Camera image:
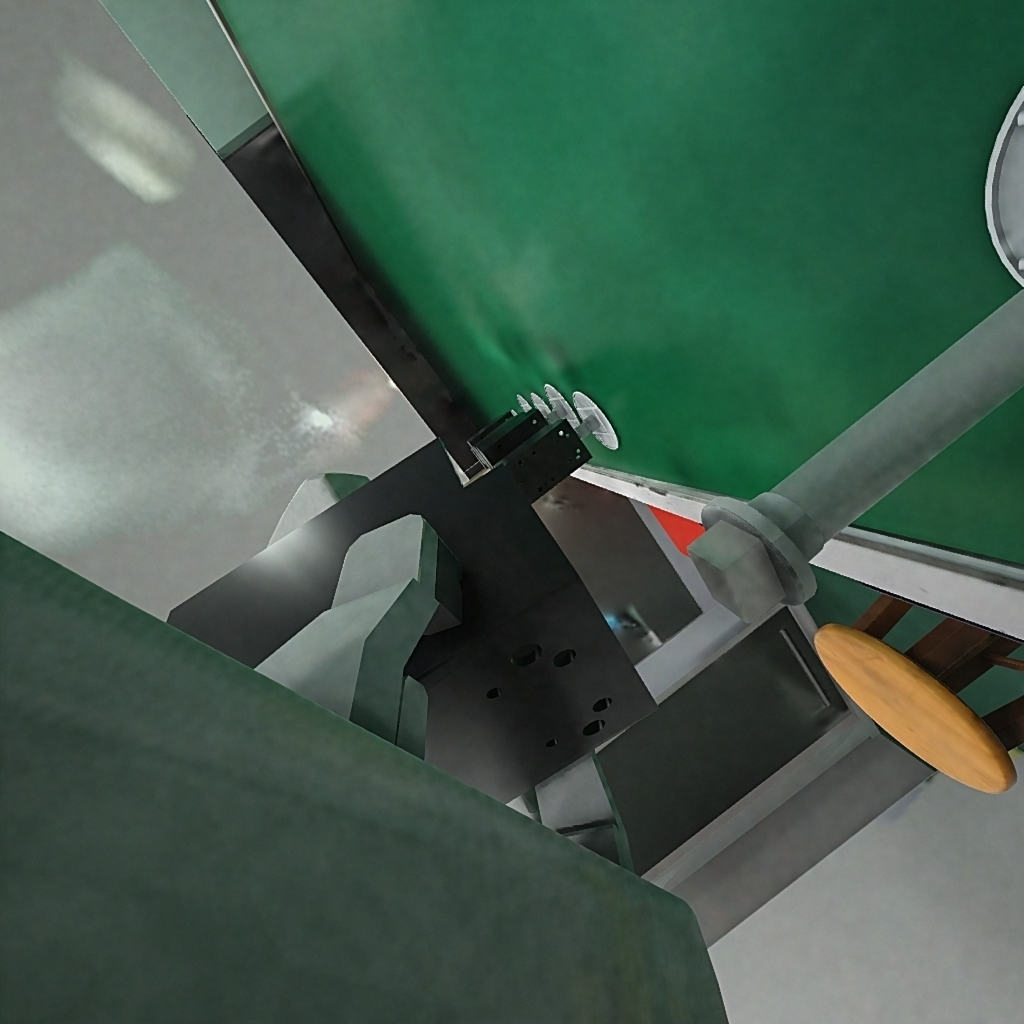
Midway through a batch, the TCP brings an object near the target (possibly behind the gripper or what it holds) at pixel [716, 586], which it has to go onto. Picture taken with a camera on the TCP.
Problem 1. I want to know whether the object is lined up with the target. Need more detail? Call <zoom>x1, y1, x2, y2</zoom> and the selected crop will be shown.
<zoom>490, 370, 920, 800</zoom>
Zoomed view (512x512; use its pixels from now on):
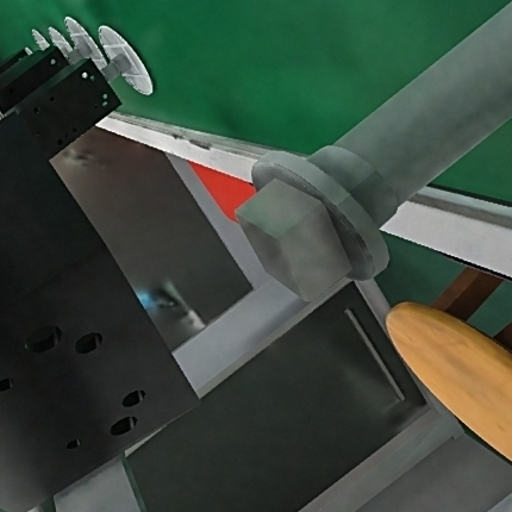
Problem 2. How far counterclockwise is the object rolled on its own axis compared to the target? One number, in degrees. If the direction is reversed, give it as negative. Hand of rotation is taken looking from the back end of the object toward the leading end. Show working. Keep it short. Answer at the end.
Across its leading end, its midline runs from [72, 203] to [164, 340]
Matched to the target, that would run from [80, 215] to [156, 327]
So it's rolled about 12° clockwise
Final answer: -12
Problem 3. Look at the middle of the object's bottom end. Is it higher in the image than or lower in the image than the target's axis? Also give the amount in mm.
Higher, 17.4 mm
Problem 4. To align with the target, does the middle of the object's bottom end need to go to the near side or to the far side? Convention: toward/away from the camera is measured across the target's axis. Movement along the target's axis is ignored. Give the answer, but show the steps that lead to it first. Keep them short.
Leading end at [111, 262], target at [269, 257]
Gap along the axis ≈ 23.4 mm
Pushed straight on, it lands at [200, 194]
Its miss has a component of 9.8 px to the far side
Scale that way ≈ 1.2 px/mm
Offset = 9.8 / 1.2 = 8.2 mm
Final answer: Near side
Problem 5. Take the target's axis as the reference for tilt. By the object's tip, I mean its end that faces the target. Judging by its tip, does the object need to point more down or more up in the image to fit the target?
up
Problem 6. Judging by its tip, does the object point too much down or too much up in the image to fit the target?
down
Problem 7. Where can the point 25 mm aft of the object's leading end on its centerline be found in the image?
[11, 325]
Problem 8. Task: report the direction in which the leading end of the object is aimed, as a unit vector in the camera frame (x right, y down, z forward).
[0.84, -0.54, -0.02]
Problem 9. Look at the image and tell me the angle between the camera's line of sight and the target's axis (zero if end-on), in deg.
76 deg
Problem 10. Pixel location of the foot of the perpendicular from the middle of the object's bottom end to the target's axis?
[169, 334]
